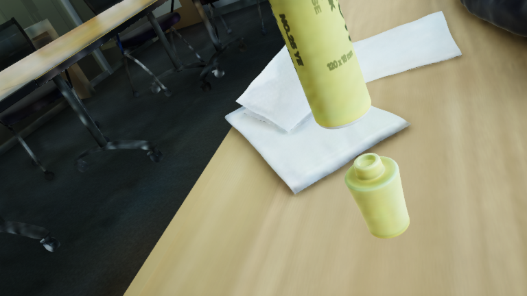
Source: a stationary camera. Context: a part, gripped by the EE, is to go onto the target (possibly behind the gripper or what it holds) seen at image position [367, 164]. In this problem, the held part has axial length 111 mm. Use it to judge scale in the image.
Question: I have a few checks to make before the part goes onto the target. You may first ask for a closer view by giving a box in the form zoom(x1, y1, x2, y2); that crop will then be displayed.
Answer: zoom(240, 20, 440, 220)
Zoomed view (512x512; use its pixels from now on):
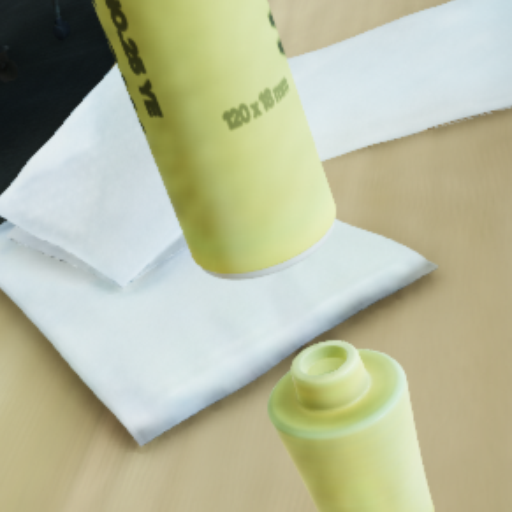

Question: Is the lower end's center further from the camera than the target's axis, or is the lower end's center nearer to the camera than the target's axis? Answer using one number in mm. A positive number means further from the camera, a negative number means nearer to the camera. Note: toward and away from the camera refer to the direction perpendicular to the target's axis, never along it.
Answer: 0

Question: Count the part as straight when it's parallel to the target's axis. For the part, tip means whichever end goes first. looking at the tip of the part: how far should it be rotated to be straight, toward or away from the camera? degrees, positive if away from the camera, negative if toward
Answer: -2°

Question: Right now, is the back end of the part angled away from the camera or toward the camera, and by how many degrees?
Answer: Toward the camera, 2 degrees

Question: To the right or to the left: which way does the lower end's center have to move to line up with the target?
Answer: Right

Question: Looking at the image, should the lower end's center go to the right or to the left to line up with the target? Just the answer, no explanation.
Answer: Right

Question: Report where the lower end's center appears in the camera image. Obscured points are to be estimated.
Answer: [265, 239]

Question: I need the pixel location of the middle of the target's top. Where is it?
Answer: [326, 370]

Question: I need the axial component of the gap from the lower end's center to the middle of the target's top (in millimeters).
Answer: 21

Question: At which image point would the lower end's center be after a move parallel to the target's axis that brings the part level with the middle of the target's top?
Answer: [314, 374]

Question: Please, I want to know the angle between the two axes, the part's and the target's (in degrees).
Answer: 2
